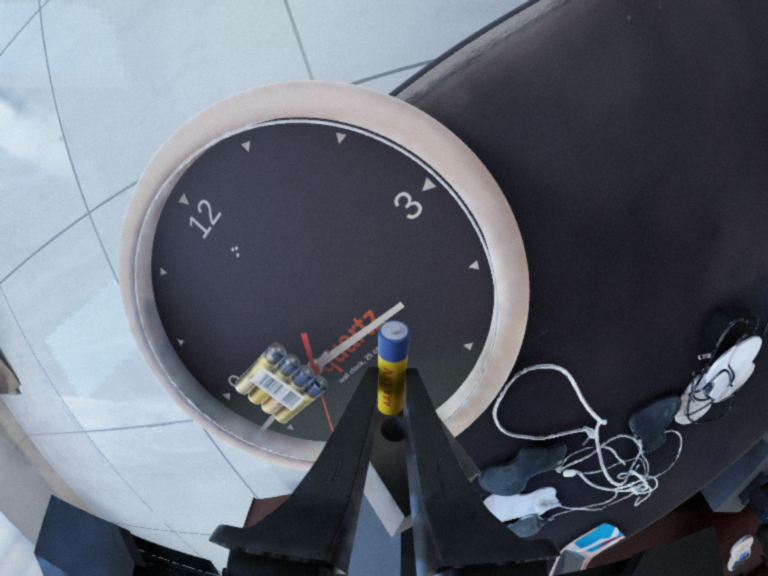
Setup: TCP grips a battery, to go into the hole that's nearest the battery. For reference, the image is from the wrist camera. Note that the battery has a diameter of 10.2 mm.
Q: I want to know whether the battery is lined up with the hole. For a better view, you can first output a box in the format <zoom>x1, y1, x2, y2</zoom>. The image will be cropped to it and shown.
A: <zoom>300, 300, 450, 450</zoom>
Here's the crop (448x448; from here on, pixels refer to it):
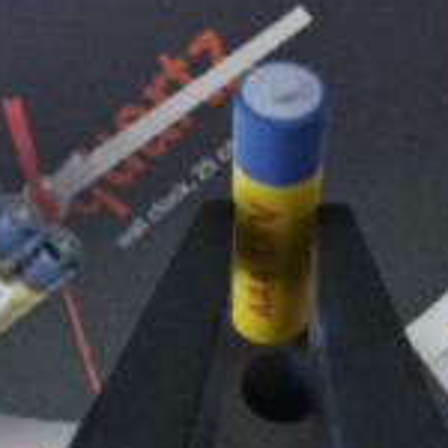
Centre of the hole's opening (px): (282, 386)
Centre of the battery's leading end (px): (269, 315)
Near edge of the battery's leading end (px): (262, 346)
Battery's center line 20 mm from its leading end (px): (274, 224)
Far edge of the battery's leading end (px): (276, 285)
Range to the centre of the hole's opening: 15.3 cm
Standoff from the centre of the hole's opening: 3 mm
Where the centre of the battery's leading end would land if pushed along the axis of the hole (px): (267, 325)
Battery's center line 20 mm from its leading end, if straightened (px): (285, 234)

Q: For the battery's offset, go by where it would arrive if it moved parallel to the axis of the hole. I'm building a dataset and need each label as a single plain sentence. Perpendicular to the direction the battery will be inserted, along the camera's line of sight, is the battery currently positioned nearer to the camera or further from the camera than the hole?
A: It is positioned further from the camera.

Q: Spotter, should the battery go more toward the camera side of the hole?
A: Yes

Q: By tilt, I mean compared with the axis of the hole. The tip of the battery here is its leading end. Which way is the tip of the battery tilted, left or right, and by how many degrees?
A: Right, 4 degrees

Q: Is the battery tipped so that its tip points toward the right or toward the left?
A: Its tip points toward the right.

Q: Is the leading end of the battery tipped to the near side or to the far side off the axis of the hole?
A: Near side

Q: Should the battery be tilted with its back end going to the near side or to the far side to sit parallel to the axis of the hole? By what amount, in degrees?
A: Near side, 3°
